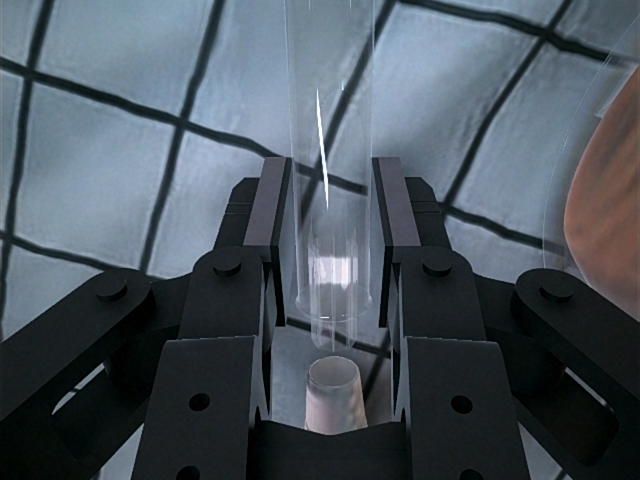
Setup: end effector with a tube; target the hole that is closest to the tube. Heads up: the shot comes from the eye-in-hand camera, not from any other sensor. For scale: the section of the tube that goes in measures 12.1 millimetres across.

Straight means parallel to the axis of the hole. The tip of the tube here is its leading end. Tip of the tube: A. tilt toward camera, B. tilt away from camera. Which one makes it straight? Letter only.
A

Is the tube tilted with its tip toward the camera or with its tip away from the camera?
It's tilted 2° with its tip away from the camera.

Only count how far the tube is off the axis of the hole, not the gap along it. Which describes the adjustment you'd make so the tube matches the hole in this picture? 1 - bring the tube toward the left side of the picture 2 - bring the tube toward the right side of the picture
1

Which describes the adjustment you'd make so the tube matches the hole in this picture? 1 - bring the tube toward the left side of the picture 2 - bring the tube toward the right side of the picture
1

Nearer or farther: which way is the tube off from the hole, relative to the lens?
Farther

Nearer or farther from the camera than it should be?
farther

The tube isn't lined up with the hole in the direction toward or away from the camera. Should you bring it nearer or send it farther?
Nearer
